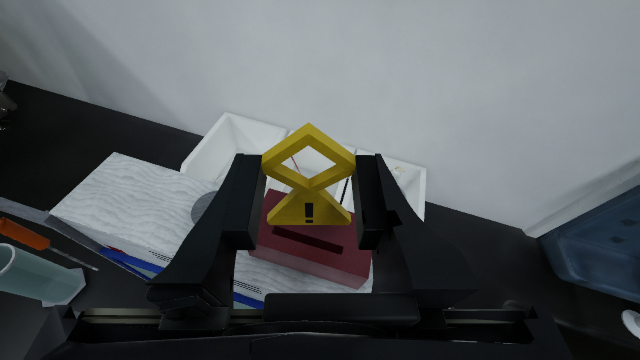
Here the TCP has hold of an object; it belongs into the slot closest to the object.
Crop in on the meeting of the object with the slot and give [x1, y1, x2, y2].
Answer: [210, 130, 400, 320]
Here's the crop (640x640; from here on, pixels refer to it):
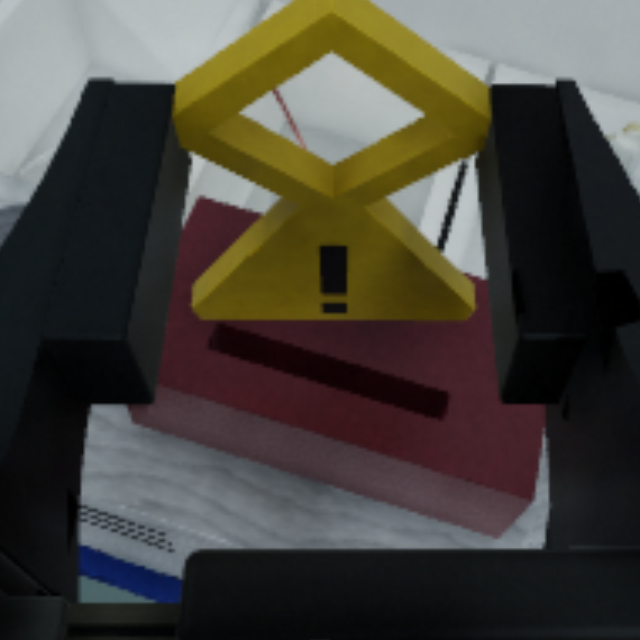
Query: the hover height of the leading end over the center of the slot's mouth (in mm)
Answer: 30 mm
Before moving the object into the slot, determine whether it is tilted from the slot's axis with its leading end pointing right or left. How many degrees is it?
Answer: right, 3°
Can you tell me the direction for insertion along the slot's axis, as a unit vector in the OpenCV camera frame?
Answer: [-0.09, 0.58, 0.81]
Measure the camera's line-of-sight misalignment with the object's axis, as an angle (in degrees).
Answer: 24°
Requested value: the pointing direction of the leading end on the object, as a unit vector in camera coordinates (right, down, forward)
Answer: [-0.03, 0.55, 0.84]
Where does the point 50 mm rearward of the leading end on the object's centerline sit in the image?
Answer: (333, 190)
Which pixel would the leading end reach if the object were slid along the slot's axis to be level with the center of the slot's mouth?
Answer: (327, 360)
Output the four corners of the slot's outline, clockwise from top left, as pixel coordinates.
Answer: (216, 322), (450, 393), (444, 421), (205, 348)
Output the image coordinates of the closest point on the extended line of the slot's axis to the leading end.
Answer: (335, 318)
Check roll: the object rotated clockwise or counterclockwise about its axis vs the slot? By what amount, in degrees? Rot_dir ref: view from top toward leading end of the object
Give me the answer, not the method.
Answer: counterclockwise, 16°
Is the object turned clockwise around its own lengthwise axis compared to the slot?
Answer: no
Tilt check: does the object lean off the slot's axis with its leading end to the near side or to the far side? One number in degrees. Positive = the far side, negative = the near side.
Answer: 3
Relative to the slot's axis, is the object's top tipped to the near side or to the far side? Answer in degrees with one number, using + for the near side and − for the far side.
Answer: 3
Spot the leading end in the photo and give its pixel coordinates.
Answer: (334, 306)
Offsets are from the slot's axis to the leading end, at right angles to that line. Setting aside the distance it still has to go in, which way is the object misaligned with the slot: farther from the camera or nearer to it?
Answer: Farther
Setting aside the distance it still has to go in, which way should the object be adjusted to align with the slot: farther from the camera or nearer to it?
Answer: Nearer
